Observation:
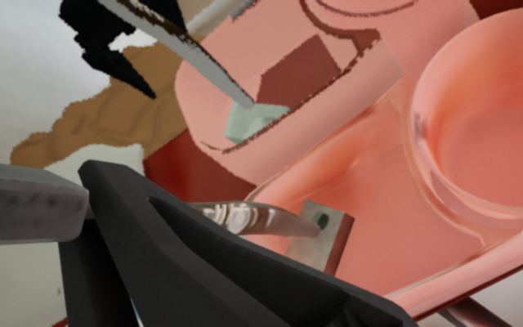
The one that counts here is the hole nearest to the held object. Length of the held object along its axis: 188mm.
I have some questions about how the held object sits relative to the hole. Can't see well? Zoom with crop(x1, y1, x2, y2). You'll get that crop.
crop(270, 180, 370, 280)
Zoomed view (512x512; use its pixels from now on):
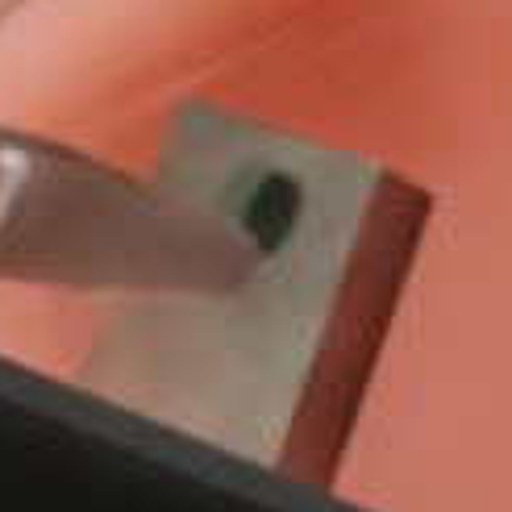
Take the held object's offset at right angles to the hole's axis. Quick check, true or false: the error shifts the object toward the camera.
True
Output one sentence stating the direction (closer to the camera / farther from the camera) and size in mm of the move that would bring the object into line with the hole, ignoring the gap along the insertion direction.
Move it 4.5 mm farther from the camera.
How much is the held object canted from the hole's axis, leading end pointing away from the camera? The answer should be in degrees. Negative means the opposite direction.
3
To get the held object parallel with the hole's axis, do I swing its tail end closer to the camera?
No
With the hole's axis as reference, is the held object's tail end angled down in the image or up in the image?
Down
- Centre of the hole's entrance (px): [256, 206]
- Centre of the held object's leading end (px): [224, 258]
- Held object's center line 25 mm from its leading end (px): [150, 252]
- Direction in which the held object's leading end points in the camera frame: [0.39, 0.17, 0.91]
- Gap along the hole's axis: 18.6 mm
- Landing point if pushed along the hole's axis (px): [274, 274]
